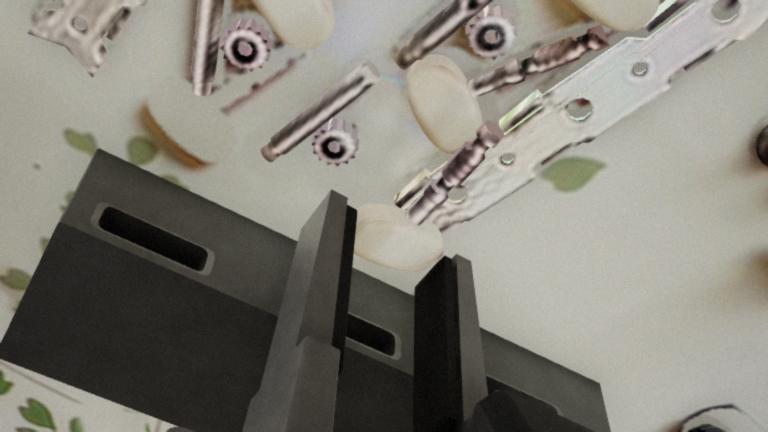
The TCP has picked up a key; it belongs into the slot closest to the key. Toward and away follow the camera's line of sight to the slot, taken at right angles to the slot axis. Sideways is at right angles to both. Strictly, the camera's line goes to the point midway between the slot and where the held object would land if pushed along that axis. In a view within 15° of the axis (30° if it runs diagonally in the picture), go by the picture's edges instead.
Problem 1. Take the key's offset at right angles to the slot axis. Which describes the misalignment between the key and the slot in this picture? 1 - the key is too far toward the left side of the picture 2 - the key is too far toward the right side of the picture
1

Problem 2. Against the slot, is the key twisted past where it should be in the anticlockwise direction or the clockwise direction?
anticlockwise

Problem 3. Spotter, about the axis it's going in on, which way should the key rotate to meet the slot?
Clockwise

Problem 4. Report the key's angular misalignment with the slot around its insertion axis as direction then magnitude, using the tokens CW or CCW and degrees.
CCW 14

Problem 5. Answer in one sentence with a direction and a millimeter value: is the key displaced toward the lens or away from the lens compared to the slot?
It is displaced 3 mm toward the lens.

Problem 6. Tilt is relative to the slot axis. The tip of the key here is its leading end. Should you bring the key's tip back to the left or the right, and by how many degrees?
The right, 3°

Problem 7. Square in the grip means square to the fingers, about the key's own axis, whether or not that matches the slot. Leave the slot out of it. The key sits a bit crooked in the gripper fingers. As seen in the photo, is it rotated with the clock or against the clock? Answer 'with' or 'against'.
against
